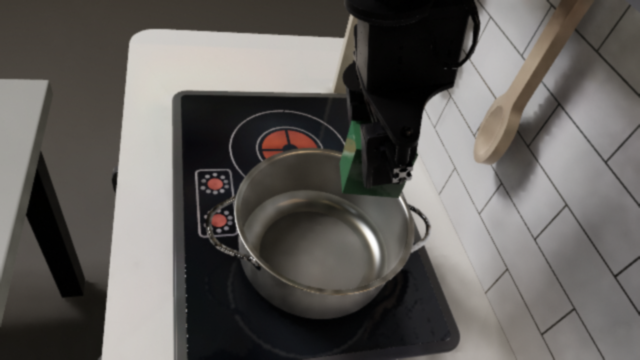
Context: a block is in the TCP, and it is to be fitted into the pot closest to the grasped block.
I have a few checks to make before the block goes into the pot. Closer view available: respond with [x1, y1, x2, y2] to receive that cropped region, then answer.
[140, 10, 490, 360]
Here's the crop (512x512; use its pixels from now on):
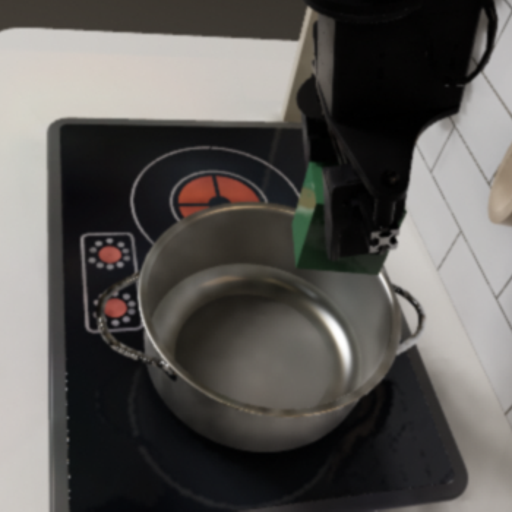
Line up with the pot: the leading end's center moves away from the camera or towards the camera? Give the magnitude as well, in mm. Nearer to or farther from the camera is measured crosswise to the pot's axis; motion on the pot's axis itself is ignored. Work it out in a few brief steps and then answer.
Leading end at (334, 249), pot at (273, 295)
Gap along the axis ≈ 28.7 mm
Pushed straight in, it lands at (318, 289)
Its miss has a component of 20.6 px away from the camera
Scale that way ≈ 1.65 px/mm
Offset = 20.6 / 1.65 = 12.5 mm
So: 12.5 mm towards
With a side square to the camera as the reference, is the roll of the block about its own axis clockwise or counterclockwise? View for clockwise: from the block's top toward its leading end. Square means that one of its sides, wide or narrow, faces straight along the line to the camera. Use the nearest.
counterclockwise
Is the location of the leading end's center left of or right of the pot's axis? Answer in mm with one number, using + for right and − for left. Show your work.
Leading end at (334, 249), pot at (273, 295)
Gap along the axis ≈ 28.7 mm
Pushed straight in, it lands at (318, 289)
Its miss has a component of 40.9 px right
Scale that way ≈ 2.17 px/mm
Offset = 40.9 / 2.17 = 18.8 mm
So: 18.8
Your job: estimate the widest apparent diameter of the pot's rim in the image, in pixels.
255
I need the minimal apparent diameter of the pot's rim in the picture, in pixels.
197
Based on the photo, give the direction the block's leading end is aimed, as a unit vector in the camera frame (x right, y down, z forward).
[-0.17, 0.67, 0.72]
